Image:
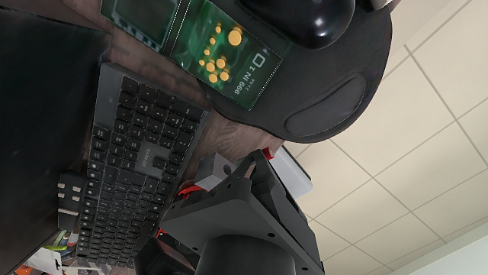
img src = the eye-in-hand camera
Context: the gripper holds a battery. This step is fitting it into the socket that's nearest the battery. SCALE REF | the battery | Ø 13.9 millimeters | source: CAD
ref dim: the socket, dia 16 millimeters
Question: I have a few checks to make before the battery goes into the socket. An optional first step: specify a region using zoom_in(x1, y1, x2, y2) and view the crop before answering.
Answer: zoom_in(190, 130, 290, 230)
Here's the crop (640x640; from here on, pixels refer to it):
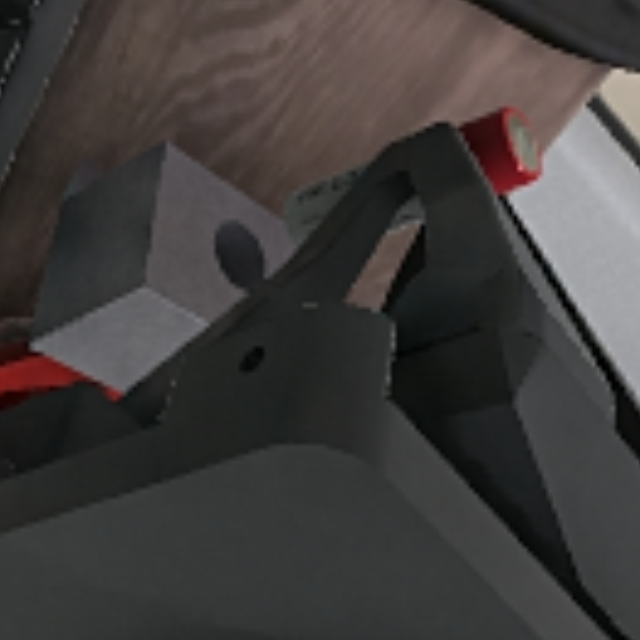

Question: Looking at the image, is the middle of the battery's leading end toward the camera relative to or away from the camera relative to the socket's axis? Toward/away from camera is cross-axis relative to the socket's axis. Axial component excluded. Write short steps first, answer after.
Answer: Leading end at (304, 225), socket at (240, 255)
Gap along the axis ≈ 23.1 mm
Pushed straight in, it lands at (219, 267)
Its miss has a component of 23.9 px toward the camera
Scale that way ≈ 2.95 px/mm
Offset = 23.9 / 2.95 = 8.1 mm
So: Toward

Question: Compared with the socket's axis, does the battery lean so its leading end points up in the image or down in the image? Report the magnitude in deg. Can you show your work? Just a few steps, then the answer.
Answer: Leading end at (304, 225)
50 mm back along its center line: (530, 140)
If it were straight, that would be at (520, 117)
The difference has a component of 24.4 px down in the image
At about 5.8 px/mm, that's 24.4 / 5.8 = 4.2 mm
Its back end leans asin(4.2 / 50) = 5° that way, so its leading end points up in the image
So: Up, 5°

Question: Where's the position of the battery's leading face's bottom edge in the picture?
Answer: (317, 259)

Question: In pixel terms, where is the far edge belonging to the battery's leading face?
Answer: (321, 217)

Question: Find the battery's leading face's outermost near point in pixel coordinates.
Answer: (286, 234)

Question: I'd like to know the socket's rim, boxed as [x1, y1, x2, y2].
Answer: [214, 220, 266, 291]

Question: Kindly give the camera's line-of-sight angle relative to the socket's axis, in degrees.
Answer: 53°

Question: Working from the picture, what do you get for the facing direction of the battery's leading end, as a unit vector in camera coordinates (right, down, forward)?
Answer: [-0.81, 0.38, 0.46]

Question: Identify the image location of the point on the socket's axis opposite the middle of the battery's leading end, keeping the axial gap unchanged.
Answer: (323, 214)
